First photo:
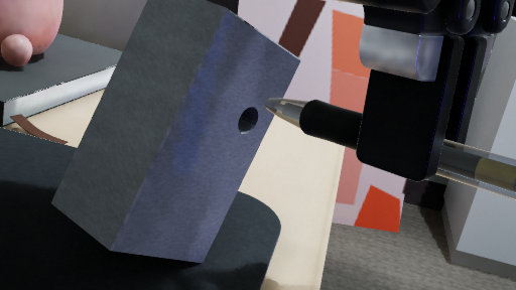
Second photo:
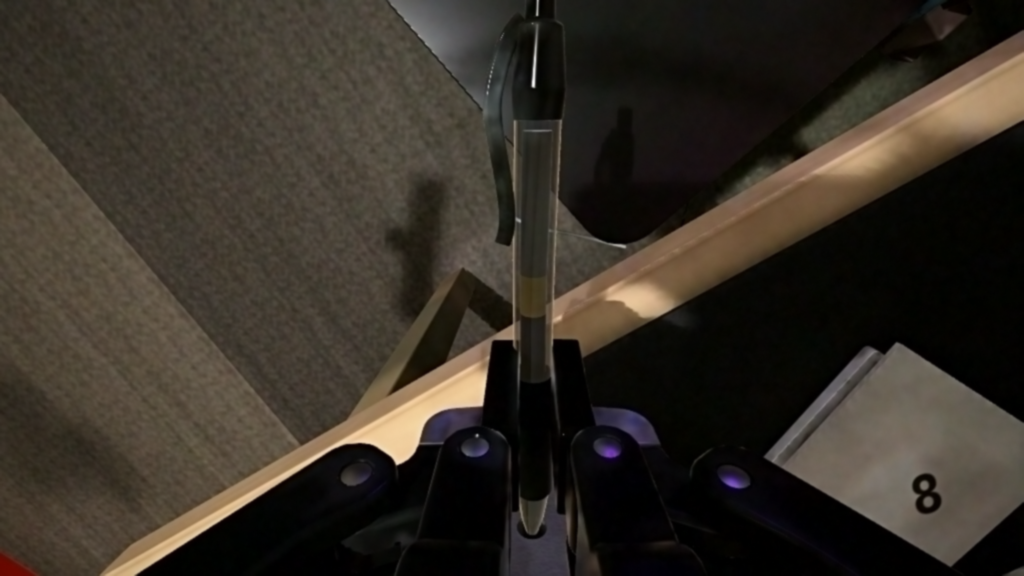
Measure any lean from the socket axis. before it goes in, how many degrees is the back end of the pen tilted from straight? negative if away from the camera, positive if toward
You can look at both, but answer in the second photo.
+6°

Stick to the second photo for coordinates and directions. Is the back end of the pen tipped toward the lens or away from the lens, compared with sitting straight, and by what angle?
Toward the lens, 6°

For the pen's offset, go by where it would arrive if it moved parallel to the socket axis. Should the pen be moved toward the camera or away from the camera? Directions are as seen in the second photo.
away from the camera
